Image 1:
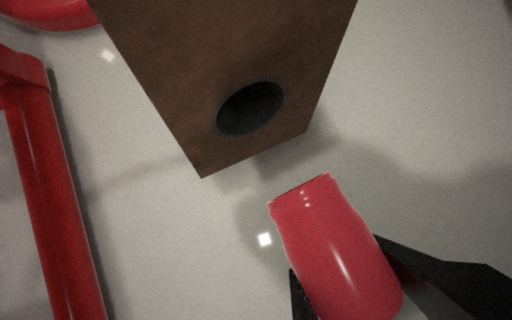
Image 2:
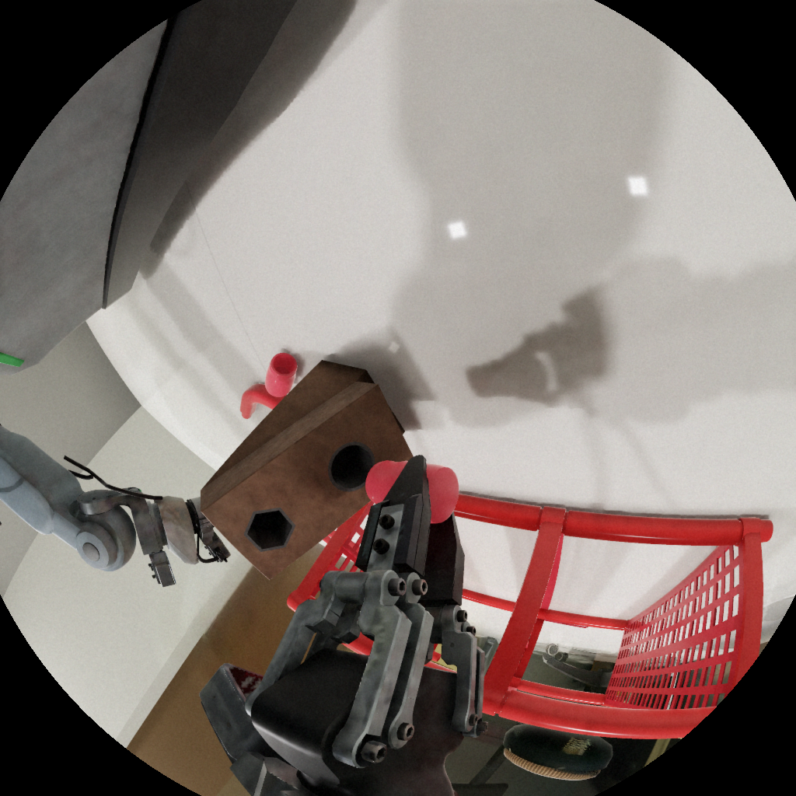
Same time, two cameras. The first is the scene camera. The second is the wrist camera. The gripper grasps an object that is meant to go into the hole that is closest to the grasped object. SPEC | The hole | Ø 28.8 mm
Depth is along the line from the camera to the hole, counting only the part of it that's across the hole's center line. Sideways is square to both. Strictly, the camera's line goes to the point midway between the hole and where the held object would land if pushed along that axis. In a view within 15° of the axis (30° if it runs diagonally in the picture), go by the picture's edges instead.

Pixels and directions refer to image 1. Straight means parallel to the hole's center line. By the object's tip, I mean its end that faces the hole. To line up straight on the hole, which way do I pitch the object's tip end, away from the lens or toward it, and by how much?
Away from the lens, 13°
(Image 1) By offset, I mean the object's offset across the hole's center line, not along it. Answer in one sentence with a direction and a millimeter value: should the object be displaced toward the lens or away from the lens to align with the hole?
It should be displaced 2 mm toward the lens.
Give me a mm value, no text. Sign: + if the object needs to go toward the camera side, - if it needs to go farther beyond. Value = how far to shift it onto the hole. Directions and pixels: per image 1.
2
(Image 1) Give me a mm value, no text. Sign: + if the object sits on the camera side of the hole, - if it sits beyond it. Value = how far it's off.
-2
